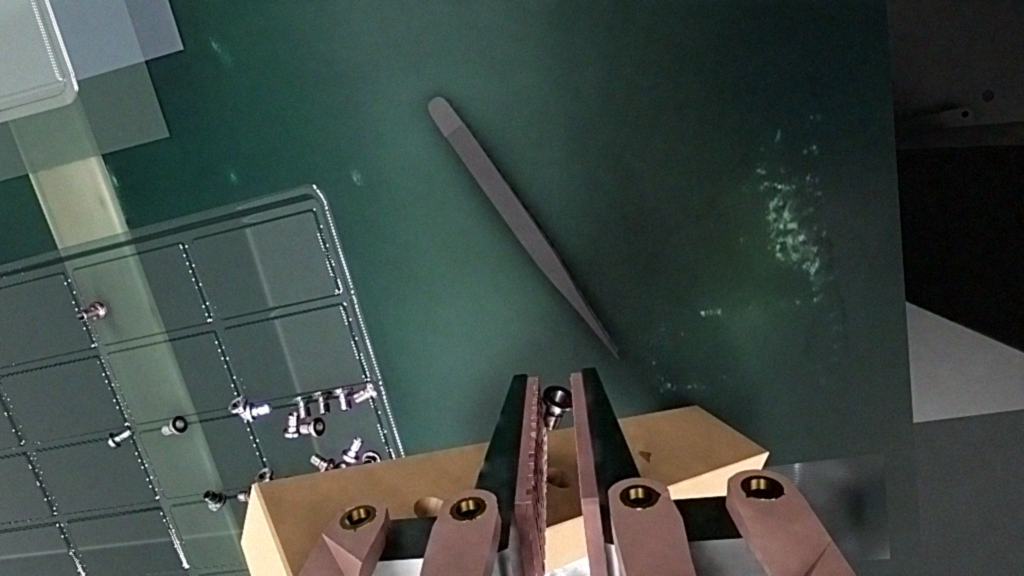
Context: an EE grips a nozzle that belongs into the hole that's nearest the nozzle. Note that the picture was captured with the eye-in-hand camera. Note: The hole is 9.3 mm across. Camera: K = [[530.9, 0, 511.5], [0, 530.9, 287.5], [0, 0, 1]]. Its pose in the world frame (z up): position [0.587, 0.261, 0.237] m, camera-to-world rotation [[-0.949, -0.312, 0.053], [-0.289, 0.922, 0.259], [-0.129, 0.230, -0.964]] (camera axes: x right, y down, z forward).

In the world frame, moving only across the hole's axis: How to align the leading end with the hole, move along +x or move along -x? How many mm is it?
-x, 8.0 mm

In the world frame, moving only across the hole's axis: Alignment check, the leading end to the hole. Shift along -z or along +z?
-z

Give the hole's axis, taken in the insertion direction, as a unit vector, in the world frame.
[0.00, 1.00, 0.00]

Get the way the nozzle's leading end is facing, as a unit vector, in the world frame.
[-0.02, 0.97, -0.26]

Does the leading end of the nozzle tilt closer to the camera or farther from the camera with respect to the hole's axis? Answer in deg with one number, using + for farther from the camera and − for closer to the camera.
14.9

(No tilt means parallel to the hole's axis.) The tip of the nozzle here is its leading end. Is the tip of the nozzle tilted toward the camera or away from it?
away

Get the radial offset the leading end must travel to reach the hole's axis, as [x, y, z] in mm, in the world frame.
[-8.0, 0.0, -4.3]

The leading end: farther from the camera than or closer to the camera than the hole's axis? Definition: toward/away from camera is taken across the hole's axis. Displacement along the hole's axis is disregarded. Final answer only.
Closer

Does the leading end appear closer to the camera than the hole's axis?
Yes
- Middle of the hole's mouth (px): (557, 477)
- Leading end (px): (550, 423)
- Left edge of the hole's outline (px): (542, 471)
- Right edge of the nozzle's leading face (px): (558, 427)
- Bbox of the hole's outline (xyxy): [542, 467, 572, 488]
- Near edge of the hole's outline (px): (554, 486)
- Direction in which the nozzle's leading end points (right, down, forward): [-0.22, 0.84, 0.50]

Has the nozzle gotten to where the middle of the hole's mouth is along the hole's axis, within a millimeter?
No
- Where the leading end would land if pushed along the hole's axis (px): (530, 477)
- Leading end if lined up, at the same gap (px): (577, 425)
